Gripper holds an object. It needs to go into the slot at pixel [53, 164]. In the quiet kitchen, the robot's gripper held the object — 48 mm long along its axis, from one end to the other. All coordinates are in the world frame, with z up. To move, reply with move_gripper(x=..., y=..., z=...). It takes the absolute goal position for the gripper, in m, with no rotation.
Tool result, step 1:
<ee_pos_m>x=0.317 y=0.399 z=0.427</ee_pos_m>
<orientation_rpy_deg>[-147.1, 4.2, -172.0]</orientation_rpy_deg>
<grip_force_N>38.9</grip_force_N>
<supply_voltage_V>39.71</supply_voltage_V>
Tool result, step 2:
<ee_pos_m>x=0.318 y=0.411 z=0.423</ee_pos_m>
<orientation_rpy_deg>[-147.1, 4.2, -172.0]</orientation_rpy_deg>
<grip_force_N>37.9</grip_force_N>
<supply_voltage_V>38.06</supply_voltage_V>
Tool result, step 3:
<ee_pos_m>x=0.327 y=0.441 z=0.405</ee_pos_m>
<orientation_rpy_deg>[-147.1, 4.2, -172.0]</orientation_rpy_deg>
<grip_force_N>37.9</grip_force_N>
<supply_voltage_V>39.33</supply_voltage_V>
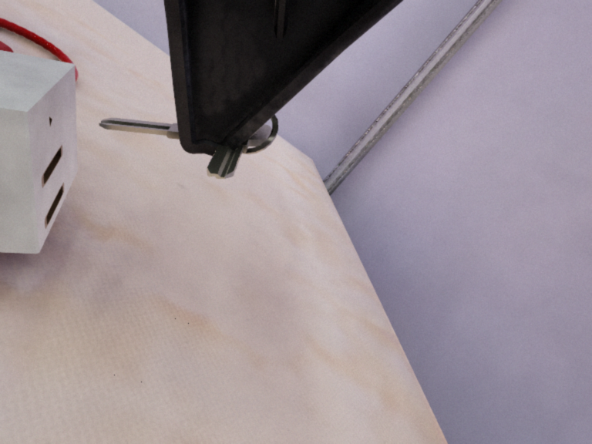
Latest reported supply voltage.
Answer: 39.33 V
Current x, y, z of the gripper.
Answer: x=0.327 y=0.441 z=0.405
